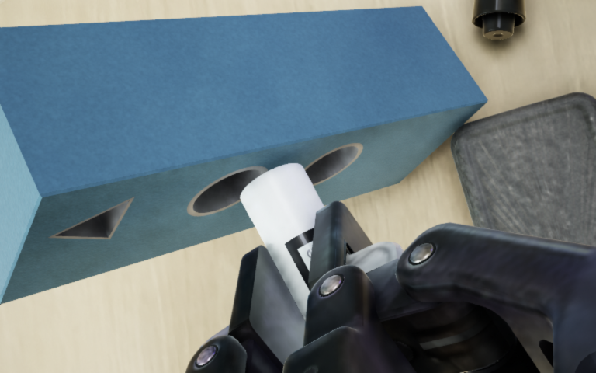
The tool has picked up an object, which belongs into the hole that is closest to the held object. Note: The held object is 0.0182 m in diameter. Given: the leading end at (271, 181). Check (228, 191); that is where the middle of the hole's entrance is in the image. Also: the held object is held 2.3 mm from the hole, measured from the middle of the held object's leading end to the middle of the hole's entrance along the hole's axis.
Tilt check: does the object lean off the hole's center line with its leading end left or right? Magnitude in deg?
1° right
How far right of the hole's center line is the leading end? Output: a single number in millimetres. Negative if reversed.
11
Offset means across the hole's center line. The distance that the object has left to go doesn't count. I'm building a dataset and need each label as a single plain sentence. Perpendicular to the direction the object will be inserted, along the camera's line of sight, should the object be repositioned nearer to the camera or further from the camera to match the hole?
It should be repositioned nearer to the camera.
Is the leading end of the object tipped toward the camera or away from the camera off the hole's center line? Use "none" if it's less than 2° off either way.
none
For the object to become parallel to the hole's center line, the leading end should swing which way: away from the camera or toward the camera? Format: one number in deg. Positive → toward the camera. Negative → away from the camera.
0
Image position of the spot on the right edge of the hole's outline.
(262, 173)
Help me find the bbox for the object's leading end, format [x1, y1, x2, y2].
[239, 162, 302, 200]
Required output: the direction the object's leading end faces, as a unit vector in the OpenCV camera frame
[-0.46, -0.84, 0.30]
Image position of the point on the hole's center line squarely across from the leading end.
(232, 199)
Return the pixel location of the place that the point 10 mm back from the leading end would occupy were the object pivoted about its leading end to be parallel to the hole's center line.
(289, 214)
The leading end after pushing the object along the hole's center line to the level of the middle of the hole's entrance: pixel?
(266, 174)
